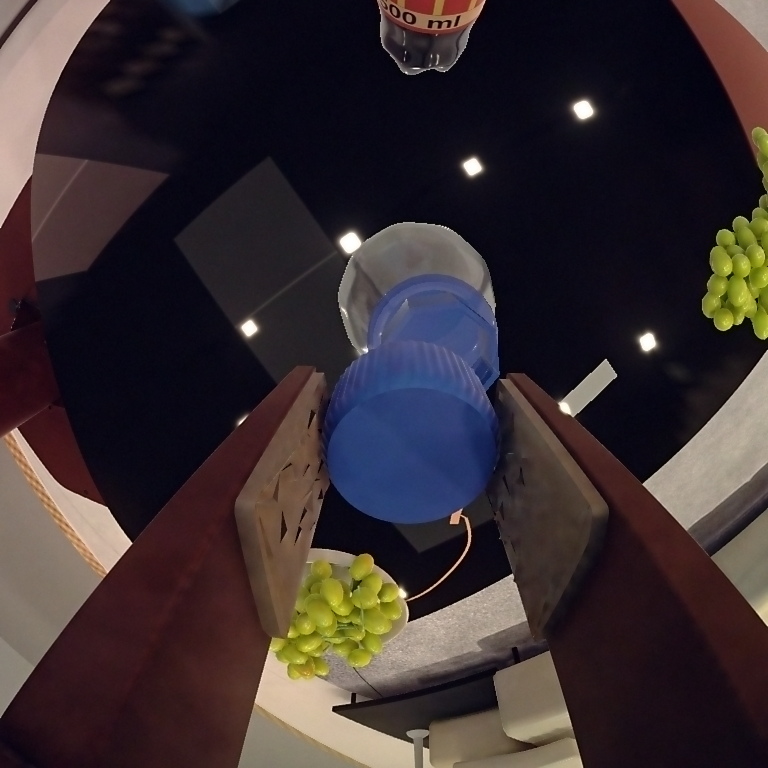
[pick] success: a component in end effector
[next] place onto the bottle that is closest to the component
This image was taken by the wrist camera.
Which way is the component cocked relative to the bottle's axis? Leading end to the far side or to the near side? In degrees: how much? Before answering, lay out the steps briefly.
If it were straight, the component would be seen about 26° from end-on
It's seen about 30° from end-on
Its rear end leans 30 - 26 = 4° to the far side, so its leading end points to the near side
Answer: 4° to the near side

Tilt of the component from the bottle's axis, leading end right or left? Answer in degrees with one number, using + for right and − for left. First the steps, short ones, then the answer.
Leading end at [408, 414]
10 mm back along its center line: [410, 443]
If it were straight, that would be at [411, 440]
The difference has a component of 0.9 px left
At about 5.84 px/mm, that's 0.9 / 5.84 = 0.2 mm
Its rear end leans asin(0.2 / 10) = 1° that way, so its leading end points right
Answer: +1

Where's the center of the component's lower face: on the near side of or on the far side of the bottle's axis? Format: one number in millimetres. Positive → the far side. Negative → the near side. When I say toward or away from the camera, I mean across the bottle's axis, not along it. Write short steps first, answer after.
Leading end at [408, 414], bottle at [441, 361]
Gap along the axis ≈ 5.5 mm
Pushed straight on, it lands at [407, 402]
Its miss has a component of 33.3 px to the far side
Scale that way ≈ 4.58 px/mm
Offset = 33.3 / 4.58 = 7.3 mm
Answer: +7.3

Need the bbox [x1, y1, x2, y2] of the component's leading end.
[330, 340, 485, 475]
